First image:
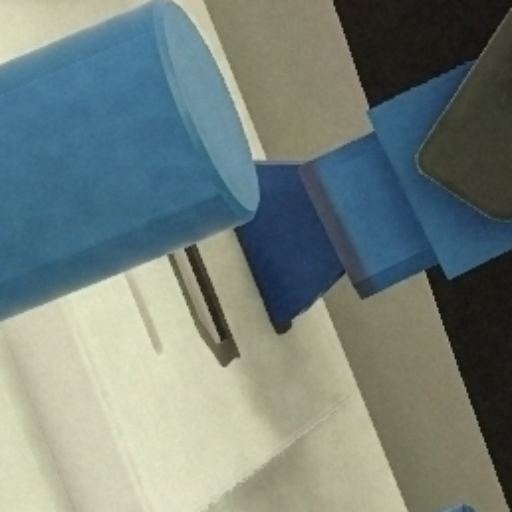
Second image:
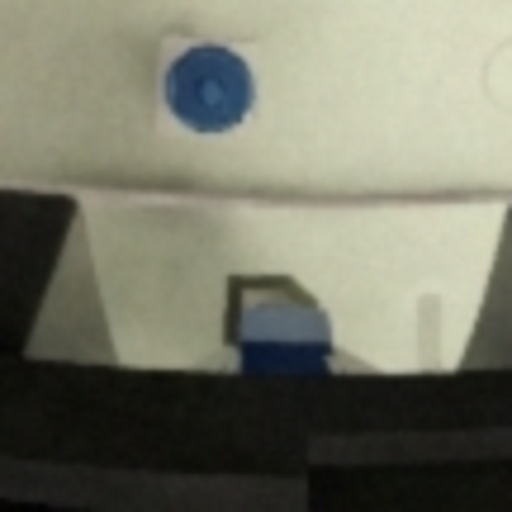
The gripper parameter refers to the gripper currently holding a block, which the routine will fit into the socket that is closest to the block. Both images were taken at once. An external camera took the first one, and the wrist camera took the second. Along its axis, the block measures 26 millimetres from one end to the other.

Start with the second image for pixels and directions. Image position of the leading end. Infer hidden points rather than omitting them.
(281, 352)
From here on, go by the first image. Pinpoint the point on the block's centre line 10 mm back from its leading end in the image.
(409, 195)
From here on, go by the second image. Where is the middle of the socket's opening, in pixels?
(271, 340)
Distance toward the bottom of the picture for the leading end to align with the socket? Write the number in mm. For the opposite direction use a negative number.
2
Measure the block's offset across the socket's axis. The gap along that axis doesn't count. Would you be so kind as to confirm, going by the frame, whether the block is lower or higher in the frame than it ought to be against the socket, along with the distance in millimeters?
Higher, 2 mm
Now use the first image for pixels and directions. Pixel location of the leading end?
(331, 233)
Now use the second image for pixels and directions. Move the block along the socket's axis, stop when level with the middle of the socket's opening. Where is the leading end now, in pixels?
(273, 328)
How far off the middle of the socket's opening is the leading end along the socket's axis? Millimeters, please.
17 mm
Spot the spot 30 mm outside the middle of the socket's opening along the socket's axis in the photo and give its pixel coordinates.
(286, 387)
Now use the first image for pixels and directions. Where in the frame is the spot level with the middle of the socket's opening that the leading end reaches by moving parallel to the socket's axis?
(196, 287)
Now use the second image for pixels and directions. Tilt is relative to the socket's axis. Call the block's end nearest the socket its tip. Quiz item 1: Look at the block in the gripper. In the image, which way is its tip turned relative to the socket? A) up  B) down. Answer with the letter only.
A
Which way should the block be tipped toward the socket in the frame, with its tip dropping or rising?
dropping
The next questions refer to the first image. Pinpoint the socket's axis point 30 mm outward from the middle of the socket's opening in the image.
(427, 174)
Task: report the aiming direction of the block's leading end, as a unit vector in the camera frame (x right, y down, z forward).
[-0.88, 0.44, 0.16]
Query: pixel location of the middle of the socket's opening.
(190, 269)
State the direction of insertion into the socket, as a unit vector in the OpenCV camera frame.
[-0.90, 0.37, 0.24]
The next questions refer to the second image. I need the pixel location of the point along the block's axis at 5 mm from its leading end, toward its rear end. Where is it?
(281, 362)
